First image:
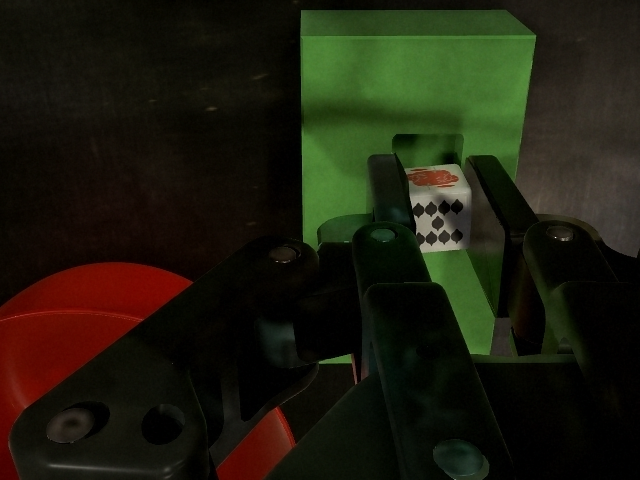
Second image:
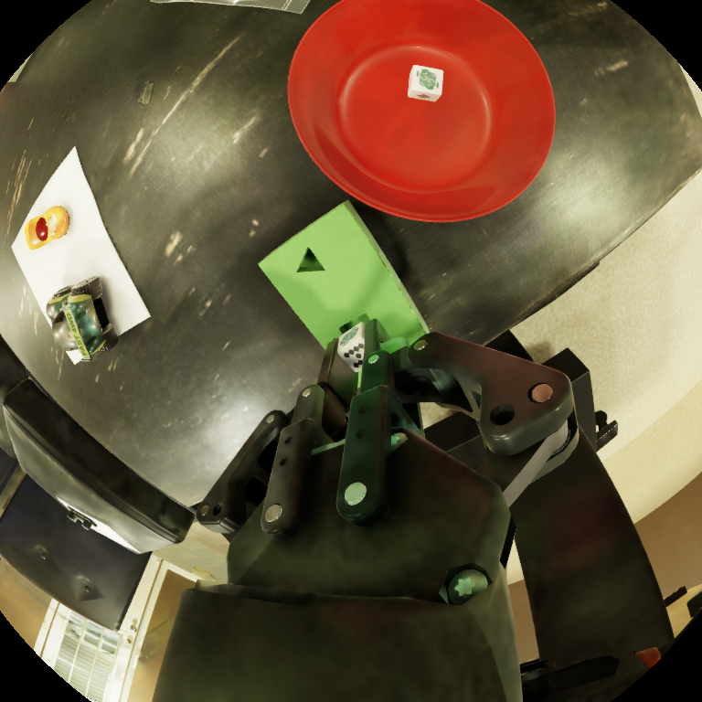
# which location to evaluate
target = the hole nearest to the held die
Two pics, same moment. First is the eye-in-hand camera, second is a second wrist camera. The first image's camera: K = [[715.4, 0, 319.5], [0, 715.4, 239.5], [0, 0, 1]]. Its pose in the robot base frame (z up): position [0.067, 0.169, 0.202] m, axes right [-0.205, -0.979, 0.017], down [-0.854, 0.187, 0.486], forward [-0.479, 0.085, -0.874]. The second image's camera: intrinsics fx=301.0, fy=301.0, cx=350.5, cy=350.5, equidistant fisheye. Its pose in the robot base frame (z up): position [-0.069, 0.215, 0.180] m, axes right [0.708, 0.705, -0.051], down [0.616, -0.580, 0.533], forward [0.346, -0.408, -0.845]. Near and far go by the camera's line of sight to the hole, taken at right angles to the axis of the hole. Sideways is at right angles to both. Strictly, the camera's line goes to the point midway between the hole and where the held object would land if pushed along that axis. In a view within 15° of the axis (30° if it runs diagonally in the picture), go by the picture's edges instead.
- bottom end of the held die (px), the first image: [426, 194]
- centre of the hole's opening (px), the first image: [425, 167]
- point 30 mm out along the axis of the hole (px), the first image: [445, 220]
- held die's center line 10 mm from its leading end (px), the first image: [433, 212]
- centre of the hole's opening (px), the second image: [360, 332]
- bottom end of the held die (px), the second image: [359, 338]
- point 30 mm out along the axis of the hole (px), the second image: [358, 362]
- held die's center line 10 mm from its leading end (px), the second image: [359, 348]
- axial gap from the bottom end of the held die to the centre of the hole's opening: 11.5 mm
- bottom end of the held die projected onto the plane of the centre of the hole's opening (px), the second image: [360, 328]
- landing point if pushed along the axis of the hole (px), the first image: [420, 175]

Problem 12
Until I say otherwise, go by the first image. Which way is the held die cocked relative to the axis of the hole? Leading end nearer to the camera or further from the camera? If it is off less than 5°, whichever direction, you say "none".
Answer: none

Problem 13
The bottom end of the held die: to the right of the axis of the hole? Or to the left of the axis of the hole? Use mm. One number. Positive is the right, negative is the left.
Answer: -2.0

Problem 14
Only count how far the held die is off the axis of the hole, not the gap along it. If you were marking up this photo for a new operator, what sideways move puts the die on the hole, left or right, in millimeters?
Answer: Right, 2.0 mm

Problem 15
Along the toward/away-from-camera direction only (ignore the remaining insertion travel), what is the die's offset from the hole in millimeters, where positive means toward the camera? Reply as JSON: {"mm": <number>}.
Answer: {"mm": -1.7}

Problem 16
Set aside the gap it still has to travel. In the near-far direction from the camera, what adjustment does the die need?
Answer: Move it nearer the camera.

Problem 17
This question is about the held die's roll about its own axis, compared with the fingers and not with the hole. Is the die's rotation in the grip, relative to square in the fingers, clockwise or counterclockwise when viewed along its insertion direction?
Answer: Counterclockwise

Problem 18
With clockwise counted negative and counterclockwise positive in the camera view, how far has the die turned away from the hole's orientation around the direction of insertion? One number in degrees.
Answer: +5°
